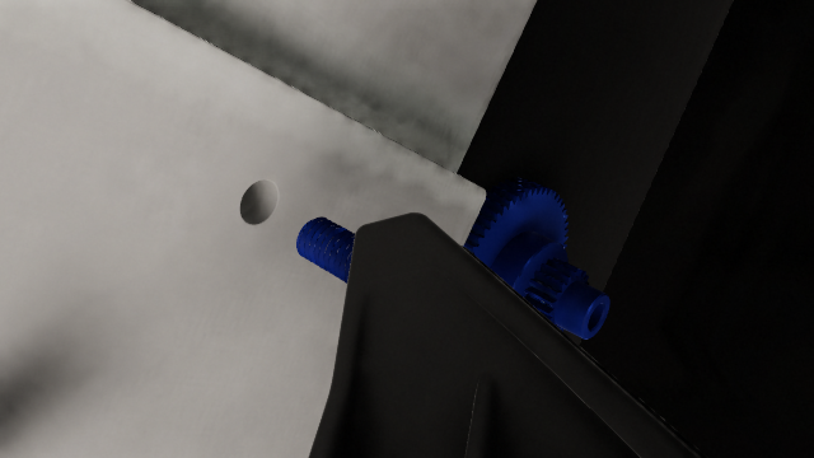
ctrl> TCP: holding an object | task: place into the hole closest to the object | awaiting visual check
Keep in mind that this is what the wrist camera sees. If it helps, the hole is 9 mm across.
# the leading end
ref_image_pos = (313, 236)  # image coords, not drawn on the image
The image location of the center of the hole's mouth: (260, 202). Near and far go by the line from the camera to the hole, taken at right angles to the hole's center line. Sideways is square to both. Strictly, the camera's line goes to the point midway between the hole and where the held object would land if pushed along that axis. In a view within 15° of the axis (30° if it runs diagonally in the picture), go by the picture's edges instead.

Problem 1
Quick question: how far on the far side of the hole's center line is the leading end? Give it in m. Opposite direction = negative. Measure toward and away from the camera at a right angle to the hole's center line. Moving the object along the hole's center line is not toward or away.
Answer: -0.0018
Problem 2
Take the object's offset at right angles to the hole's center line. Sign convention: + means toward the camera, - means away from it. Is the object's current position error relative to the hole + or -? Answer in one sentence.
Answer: The error is +.
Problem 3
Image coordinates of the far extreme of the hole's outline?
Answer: (274, 210)
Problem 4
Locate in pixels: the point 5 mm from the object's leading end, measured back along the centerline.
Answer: (331, 247)
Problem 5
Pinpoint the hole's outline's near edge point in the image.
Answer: (244, 194)
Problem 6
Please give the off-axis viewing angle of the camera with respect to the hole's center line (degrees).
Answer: 45
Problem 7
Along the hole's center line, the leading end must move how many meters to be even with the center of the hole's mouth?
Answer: 0.0175 m
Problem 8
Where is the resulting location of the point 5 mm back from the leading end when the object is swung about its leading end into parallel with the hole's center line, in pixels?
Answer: (332, 247)
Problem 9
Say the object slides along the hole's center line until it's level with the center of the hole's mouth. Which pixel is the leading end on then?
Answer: (252, 202)
